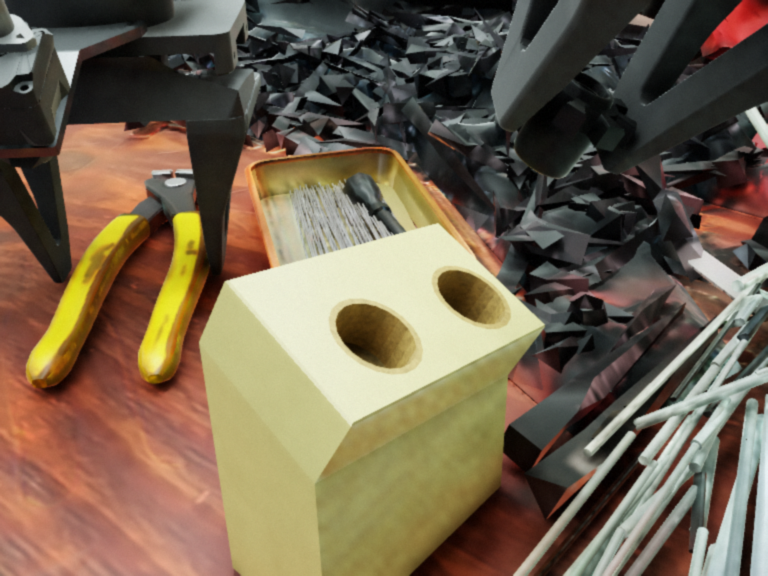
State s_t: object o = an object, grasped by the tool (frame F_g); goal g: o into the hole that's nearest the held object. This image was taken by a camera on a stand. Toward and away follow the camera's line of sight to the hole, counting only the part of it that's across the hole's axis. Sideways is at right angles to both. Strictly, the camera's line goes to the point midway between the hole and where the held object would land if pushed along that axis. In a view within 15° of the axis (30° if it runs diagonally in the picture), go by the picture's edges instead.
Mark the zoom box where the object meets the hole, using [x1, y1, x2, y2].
[328, 10, 768, 450]
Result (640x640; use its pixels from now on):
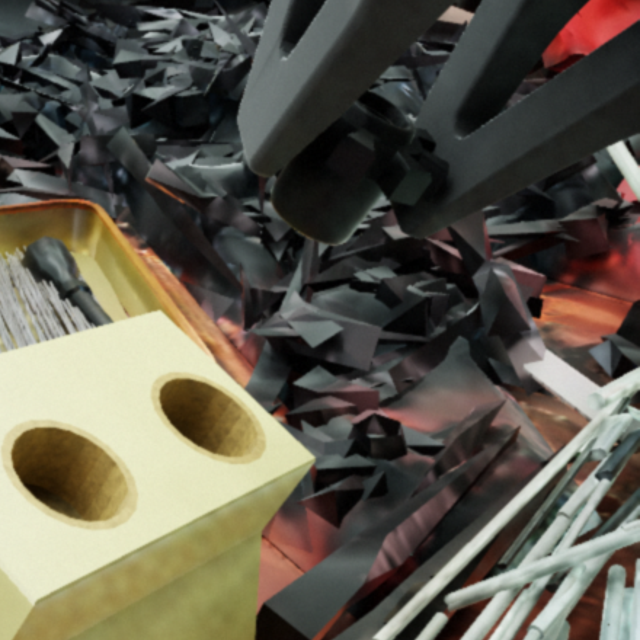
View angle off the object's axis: 69°
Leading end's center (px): (306, 219)
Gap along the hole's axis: 0.0343 m
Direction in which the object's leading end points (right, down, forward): [-0.43, 0.70, 0.56]
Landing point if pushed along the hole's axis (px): (199, 382)
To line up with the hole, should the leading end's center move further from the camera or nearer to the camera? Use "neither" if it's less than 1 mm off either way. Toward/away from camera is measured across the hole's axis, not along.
Nearer
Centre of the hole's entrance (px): (208, 416)
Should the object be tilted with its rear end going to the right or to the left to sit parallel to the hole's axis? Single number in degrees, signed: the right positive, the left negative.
-1
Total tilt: 1°
